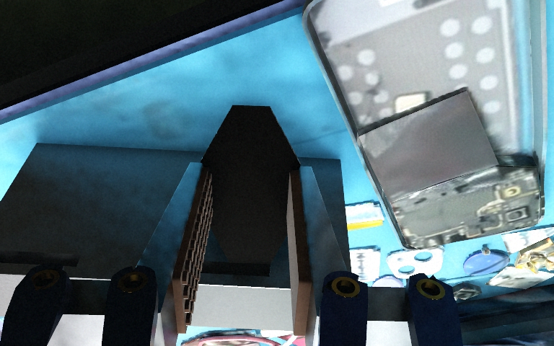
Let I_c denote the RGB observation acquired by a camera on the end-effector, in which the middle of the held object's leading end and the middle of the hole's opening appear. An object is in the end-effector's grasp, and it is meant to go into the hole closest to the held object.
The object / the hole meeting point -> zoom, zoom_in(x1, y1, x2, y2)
zoom_in(160, 60, 390, 290)
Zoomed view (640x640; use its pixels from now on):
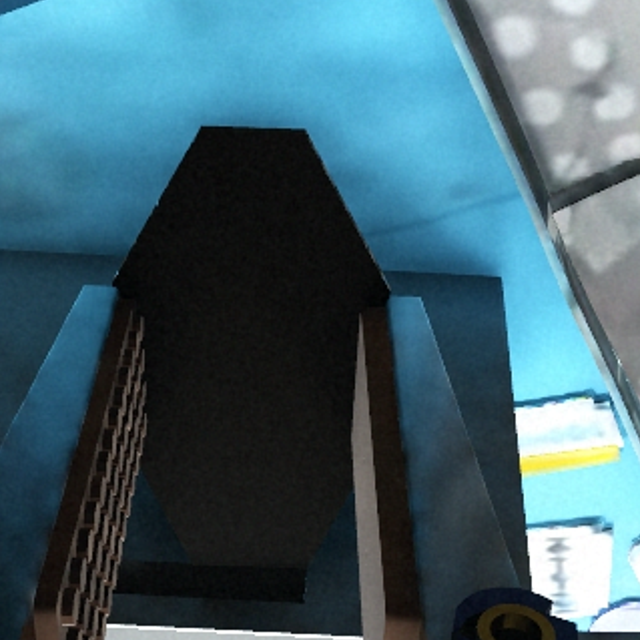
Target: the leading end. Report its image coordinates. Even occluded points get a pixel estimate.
(250, 562)
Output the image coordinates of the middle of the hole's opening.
(180, 579)
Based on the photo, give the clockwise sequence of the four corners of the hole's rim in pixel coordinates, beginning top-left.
(59, 556), (306, 569), (304, 603), (52, 590)
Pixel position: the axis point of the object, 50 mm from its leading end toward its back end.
(252, 240)
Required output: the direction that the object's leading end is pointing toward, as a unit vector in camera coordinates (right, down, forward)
[-0.04, 0.88, 0.48]
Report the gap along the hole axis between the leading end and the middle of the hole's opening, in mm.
4 mm
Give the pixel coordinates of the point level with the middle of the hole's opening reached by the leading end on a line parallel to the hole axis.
(250, 578)
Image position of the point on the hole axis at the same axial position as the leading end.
(179, 564)
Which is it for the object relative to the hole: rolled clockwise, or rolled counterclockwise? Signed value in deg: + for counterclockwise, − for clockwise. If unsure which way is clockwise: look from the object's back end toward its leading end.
+1.1
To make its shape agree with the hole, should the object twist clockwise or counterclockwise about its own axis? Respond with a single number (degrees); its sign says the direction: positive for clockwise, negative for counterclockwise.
+1.1
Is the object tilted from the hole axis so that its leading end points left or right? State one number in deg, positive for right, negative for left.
-1.5
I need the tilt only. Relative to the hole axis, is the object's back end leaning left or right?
Right
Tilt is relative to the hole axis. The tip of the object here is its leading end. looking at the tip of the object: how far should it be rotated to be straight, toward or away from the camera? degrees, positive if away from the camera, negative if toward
+18.2°
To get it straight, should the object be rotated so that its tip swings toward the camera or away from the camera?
Away from the camera
